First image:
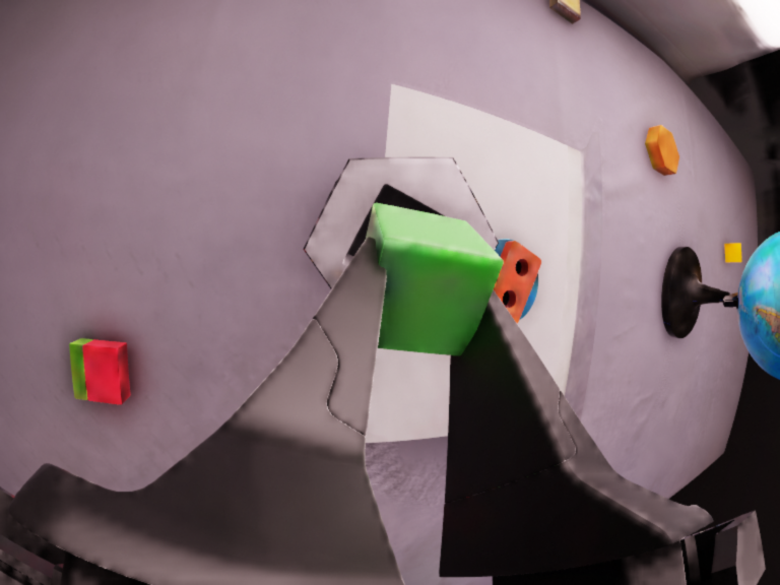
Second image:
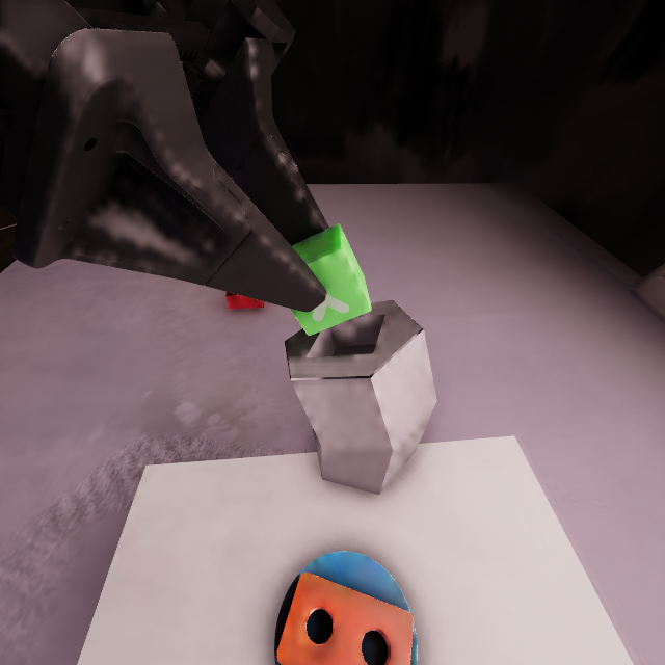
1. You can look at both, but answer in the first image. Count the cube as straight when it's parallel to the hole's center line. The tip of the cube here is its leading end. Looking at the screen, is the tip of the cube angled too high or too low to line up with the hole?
Too high
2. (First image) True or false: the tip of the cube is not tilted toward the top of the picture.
False
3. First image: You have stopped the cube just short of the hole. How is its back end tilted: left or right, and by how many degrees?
Right, 4°
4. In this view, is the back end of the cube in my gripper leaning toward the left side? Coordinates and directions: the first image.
No
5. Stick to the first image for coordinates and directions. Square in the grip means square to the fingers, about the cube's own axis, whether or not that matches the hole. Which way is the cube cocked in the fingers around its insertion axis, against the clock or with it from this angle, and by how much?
Against the clock, 13°
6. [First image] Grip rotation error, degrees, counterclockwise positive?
+13°
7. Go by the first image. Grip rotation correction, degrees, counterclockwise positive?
-13°
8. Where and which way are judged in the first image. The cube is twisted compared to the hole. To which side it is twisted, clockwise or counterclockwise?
Counterclockwise
